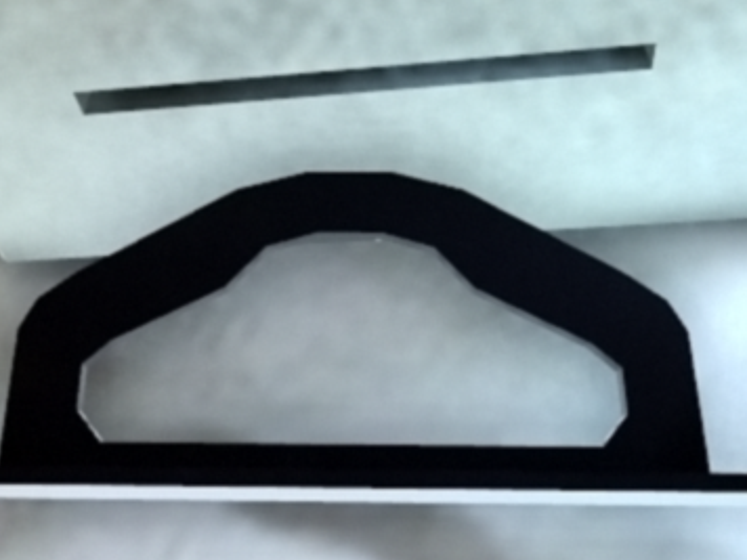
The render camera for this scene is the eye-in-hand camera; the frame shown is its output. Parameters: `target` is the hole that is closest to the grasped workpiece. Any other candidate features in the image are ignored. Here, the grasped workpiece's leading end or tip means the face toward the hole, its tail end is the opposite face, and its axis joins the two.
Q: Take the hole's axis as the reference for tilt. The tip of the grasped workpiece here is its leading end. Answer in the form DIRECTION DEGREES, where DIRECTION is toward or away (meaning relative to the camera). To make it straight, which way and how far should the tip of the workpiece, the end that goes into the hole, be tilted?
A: away 17
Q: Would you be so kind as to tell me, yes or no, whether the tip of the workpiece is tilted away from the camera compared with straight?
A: No
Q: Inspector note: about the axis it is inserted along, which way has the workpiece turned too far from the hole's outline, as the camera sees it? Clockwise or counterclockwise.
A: clockwise
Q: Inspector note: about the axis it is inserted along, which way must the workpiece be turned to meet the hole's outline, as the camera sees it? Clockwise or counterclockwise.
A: counterclockwise
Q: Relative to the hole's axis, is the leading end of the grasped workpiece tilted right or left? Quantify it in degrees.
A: 1° left
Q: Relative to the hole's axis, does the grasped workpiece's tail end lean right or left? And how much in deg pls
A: 1° right
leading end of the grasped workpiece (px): x=349, y=175
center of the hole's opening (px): x=353, y=81
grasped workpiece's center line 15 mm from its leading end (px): x=349, y=358
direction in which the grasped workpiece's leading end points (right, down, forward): [0.01, -0.92, 0.40]
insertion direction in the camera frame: [0.04, -0.76, 0.65]
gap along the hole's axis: 11.3 mm
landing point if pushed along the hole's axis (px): x=351, y=81
